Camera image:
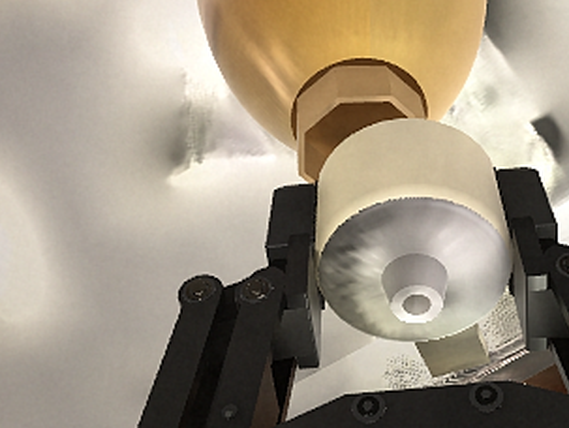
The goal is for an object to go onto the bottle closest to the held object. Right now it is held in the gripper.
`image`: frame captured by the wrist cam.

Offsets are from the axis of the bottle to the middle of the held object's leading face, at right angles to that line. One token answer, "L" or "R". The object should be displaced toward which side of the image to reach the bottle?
L

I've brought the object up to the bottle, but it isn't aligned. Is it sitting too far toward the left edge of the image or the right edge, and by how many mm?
The right edge, 7.9 mm

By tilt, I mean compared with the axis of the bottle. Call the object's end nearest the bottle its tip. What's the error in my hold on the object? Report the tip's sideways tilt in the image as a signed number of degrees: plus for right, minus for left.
5°

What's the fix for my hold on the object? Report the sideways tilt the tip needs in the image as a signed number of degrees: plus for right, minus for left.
-5°

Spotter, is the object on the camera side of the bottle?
Yes

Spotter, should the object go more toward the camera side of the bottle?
No

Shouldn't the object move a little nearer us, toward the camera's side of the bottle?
No
